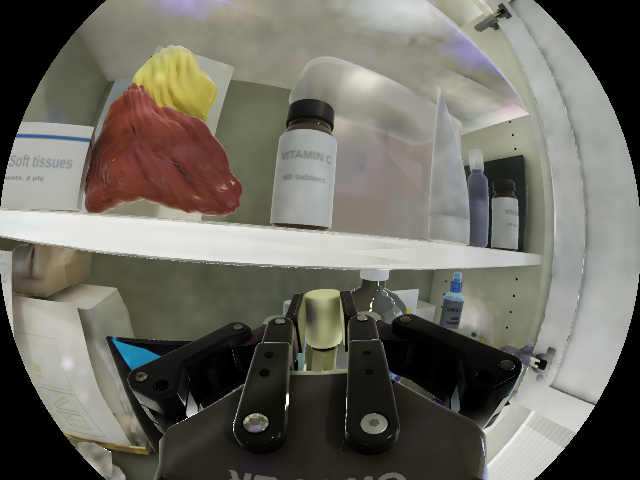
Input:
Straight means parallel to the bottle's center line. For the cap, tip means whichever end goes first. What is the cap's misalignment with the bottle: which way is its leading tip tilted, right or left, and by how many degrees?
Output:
Right, 7 degrees
